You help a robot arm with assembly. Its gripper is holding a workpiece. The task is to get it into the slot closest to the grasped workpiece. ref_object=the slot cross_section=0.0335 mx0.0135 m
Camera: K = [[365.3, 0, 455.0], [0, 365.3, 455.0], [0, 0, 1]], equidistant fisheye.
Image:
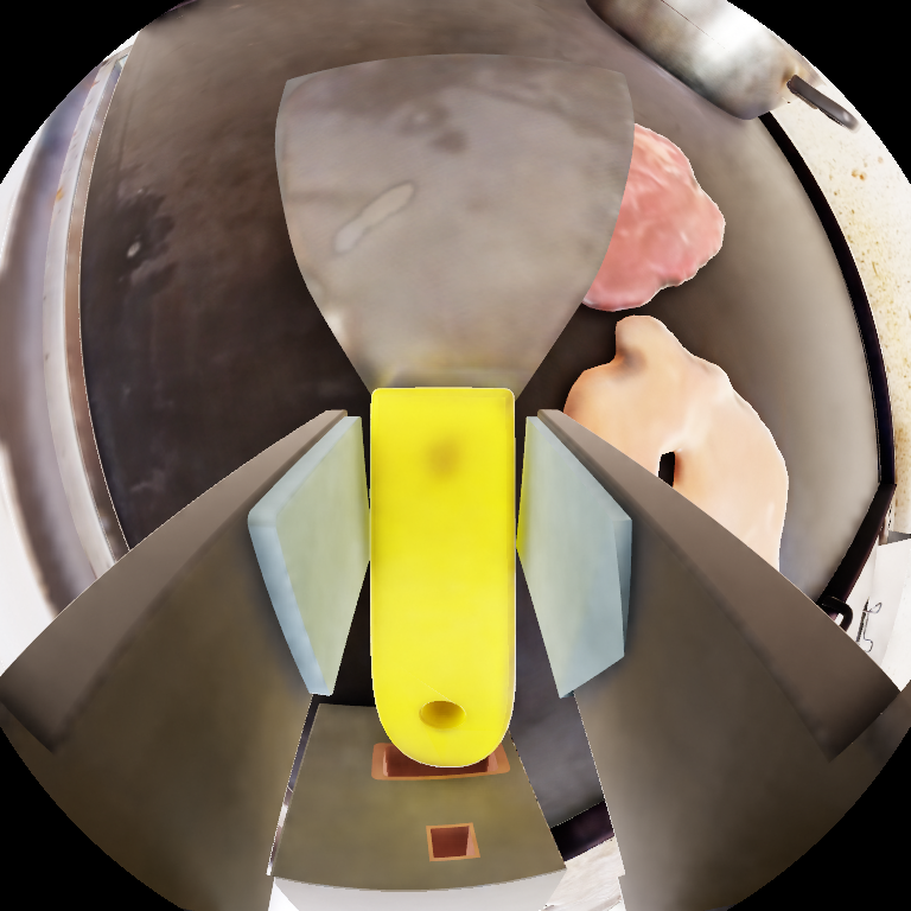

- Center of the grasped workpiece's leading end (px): (445, 753)
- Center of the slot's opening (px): (439, 759)
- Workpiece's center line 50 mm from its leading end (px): (444, 621)
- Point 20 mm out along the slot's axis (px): (440, 715)
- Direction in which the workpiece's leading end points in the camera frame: [-0.01, 0.99, 0.13]
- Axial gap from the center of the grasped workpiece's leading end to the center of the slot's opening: 4.4 mm
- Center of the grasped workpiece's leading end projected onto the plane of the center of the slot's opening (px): (445, 762)
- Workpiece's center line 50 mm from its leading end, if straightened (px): (448, 609)

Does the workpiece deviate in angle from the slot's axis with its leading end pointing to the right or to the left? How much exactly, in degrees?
Right, 1°

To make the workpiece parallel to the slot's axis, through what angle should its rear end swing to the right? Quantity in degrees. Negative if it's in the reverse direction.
+1

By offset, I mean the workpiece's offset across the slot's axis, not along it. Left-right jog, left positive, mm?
1.7 mm

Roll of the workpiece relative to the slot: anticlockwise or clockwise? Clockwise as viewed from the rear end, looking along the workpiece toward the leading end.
Clockwise

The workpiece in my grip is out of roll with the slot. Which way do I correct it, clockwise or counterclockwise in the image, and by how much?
Counterclockwise, by 10°.

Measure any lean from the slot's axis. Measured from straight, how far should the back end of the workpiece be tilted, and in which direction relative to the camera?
7°, away from the camera
